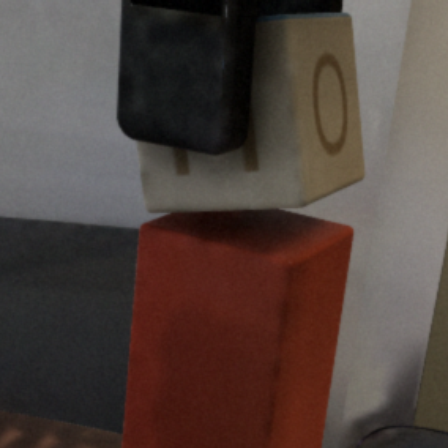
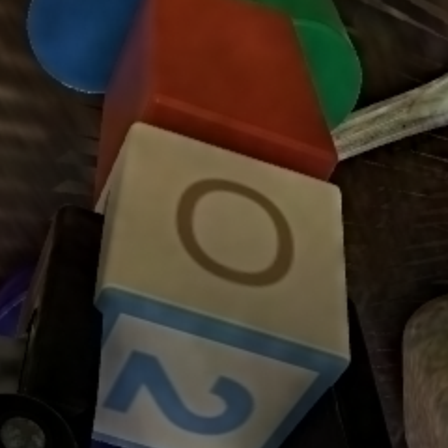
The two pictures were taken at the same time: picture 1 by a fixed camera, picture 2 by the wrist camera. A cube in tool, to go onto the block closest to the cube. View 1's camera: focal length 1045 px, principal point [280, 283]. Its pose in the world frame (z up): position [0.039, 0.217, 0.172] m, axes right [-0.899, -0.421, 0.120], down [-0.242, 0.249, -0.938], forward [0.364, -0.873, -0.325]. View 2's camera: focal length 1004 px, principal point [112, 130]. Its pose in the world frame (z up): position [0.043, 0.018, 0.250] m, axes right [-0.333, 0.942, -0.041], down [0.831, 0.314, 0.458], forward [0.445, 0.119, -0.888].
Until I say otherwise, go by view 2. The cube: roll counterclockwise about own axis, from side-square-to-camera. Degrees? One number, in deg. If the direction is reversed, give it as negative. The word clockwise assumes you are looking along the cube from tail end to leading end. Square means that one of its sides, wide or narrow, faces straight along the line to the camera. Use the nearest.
-17

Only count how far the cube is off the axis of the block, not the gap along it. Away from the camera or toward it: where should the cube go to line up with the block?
Away from it

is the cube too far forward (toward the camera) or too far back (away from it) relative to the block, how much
too far forward, 0.9 mm

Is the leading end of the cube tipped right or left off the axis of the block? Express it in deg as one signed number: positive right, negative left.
7

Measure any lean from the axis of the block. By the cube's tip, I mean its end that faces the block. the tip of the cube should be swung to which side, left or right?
left

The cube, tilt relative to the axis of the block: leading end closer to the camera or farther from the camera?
closer

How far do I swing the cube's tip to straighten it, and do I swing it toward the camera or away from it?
13°, away from the camera

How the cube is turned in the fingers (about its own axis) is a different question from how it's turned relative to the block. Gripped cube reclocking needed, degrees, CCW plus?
-2°
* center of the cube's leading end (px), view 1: [259, 196]
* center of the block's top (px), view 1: [251, 224]
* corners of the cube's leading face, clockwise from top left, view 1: [142, 214], [222, 186], [367, 180], [305, 209]
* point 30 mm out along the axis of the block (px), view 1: [270, 55]
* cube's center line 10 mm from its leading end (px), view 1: [253, 140]
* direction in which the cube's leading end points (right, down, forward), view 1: [0.10, 0.97, 0.22]
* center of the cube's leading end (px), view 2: [200, 221]
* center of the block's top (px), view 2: [210, 208]
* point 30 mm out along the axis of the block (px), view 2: [221, 336]
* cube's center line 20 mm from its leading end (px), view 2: [191, 330]
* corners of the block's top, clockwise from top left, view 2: [152, 93], [343, 158], [261, 311], [85, 255]
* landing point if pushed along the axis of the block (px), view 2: [199, 204]
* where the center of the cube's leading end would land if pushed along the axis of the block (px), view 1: [256, 222]
